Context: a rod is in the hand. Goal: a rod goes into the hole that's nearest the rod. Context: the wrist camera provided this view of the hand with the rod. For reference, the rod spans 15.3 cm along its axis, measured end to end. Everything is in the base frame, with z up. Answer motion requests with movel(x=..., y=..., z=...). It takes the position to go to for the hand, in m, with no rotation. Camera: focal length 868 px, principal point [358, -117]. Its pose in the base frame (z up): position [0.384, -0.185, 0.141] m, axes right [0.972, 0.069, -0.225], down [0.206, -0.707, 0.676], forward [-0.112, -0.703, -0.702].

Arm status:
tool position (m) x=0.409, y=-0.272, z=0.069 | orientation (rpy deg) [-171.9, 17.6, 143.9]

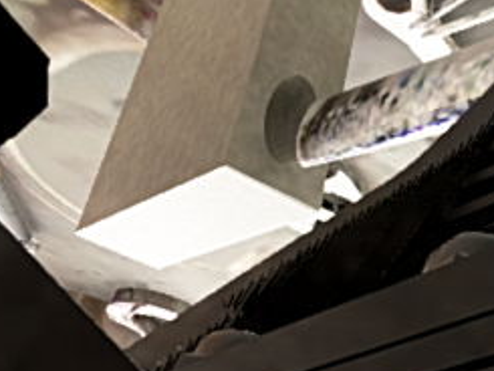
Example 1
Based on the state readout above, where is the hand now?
x=0.409, y=-0.272, z=0.069
